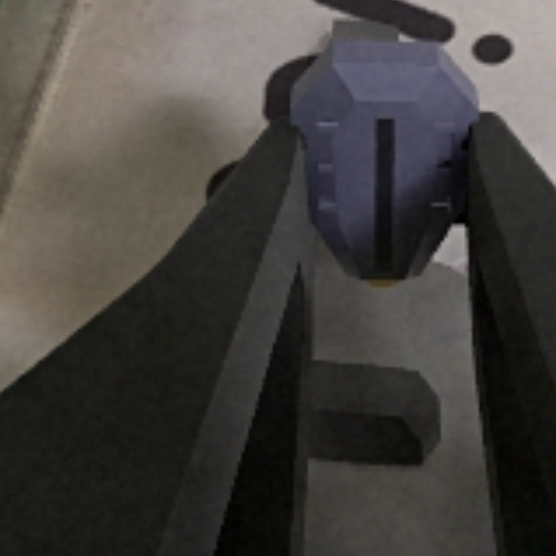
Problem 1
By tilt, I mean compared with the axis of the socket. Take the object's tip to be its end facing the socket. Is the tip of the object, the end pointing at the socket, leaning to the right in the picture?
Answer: Yes
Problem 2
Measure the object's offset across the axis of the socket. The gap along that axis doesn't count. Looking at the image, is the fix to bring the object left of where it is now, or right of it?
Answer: The fix is to bring it right.
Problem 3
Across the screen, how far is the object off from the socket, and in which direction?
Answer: 1.2 mm to the left
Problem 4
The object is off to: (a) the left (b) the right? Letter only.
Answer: a
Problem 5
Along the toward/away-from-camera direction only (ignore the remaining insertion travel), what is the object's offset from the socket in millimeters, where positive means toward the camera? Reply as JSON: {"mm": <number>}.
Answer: {"mm": 2.1}
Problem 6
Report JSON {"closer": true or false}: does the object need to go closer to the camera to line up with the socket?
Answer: {"closer": false}
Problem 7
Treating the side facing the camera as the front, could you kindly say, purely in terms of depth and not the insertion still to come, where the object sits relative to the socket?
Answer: In front of it
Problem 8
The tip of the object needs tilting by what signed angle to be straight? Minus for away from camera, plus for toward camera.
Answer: -8°
